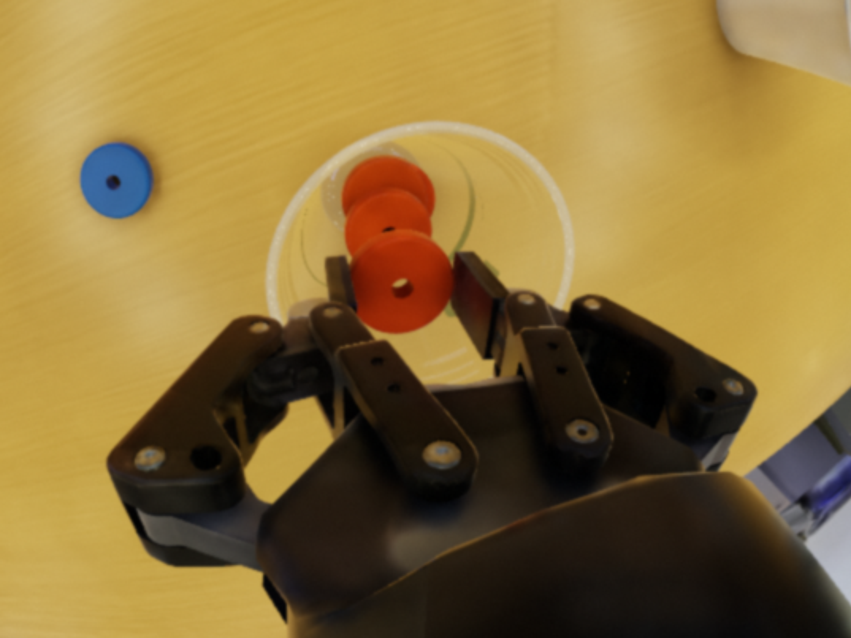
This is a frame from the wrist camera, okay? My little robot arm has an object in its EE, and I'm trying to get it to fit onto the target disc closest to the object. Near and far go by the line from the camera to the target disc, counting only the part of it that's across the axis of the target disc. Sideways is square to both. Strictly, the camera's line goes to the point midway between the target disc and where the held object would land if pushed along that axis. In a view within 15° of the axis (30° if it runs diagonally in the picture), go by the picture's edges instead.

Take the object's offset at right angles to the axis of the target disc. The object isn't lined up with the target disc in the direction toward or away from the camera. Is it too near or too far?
Too far
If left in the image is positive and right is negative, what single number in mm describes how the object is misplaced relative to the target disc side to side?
+4.6 mm
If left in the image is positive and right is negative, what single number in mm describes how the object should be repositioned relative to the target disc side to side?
-4.6 mm
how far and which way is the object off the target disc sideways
4.6 mm left
